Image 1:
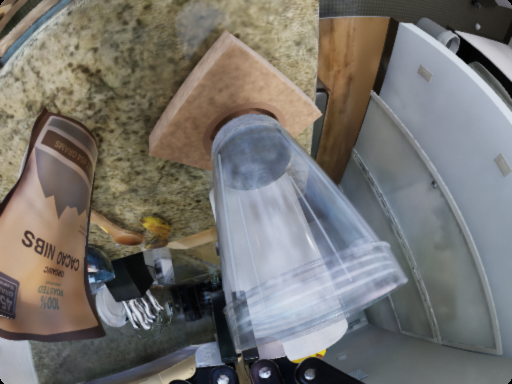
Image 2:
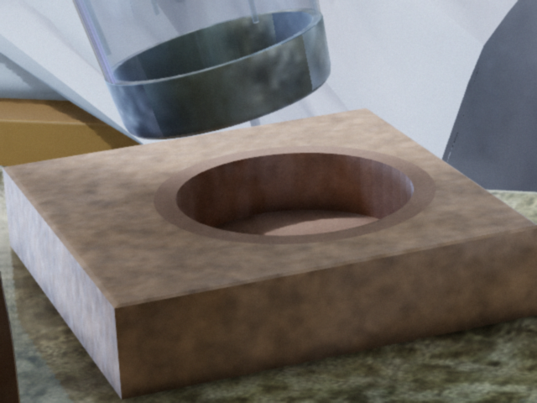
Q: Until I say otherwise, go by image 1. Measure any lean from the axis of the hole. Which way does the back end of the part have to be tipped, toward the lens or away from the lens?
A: Away from the lens
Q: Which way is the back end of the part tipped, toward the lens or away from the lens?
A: Toward the lens
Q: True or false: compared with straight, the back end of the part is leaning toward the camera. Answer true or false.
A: true
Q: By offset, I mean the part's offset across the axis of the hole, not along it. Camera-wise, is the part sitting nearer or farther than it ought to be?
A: nearer
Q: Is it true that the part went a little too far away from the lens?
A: No
